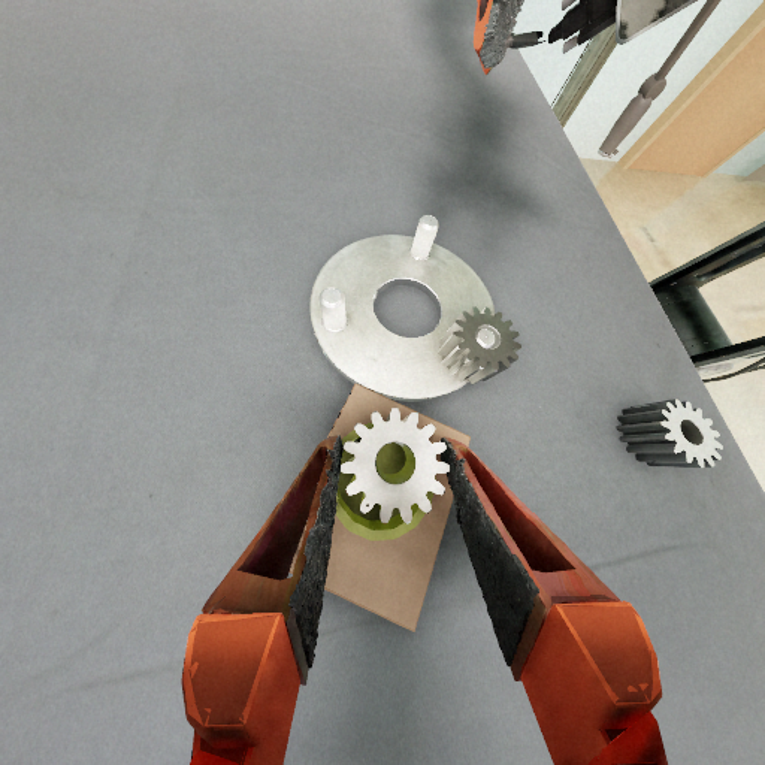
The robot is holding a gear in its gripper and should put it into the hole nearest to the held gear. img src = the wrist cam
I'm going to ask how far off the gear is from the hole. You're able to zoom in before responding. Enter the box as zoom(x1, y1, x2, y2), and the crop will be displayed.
zoom(290, 360, 540, 610)
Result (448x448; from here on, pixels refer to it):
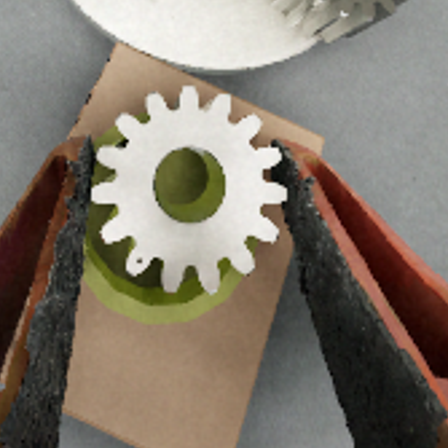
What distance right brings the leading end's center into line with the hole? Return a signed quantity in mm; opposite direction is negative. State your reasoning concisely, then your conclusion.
Leading end at (180, 175), hole at (166, 209)
Gap along the axis ≈ 2.8 mm
Pushed straight in, it lands at (179, 175)
Its miss has a component of 13.1 px right
Scale that way ≈ 3.58 px/mm
Offset = 13.1 / 3.58 = 3.7 mm
So: -3.7
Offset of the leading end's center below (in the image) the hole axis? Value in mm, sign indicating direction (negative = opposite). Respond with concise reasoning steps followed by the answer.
Leading end at (180, 175), hole at (166, 209)
Gap along the axis ≈ 2.8 mm
Pushed straight in, it lands at (179, 175)
Its miss has a component of 33.8 px toward the top of the picture
Scale that way ≈ 3.87 px/mm
Offset = 33.8 / 3.87 = 8.7 mm
So: -8.7
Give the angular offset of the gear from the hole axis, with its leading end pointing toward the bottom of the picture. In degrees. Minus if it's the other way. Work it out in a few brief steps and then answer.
Leading end at (180, 175)
20 mm back along its center line: (187, 181)
If it were straight, that would be at (195, 176)
The difference has a component of 4.9 px toward the bottom of the picture
At about 4.69 px/mm, that's 4.9 / 4.69 = 1.0 mm
Its tail end leans asin(1.0 / 20) = 3° that way, so its leading end points toward the top of the picture
So: -3
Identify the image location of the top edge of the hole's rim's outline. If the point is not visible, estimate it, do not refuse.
(166, 123)
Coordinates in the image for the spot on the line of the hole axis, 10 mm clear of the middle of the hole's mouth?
(171, 213)
